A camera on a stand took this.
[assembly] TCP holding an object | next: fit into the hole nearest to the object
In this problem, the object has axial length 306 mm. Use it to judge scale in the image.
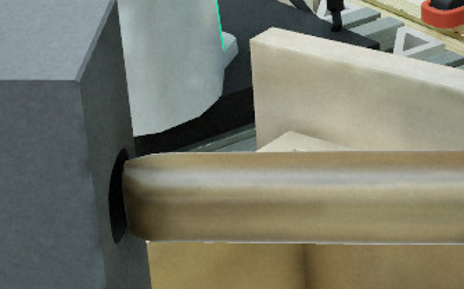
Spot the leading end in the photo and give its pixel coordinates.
(128,197)
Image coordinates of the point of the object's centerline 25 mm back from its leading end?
(277,198)
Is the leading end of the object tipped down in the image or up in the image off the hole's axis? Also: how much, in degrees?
Down, 1°
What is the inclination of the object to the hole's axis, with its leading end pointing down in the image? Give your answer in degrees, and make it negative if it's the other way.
+1
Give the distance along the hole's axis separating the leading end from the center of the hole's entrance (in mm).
0.3 mm
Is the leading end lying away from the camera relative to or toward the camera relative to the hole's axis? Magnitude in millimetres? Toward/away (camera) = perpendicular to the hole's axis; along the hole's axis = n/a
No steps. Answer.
Away, 5.4 mm
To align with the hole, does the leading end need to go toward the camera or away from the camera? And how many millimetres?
Toward, 5.4 mm
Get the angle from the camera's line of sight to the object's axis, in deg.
78°
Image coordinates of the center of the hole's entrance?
(120,194)
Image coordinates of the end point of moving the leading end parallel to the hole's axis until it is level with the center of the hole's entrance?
(127,197)
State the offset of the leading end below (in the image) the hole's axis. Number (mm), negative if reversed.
+0.4
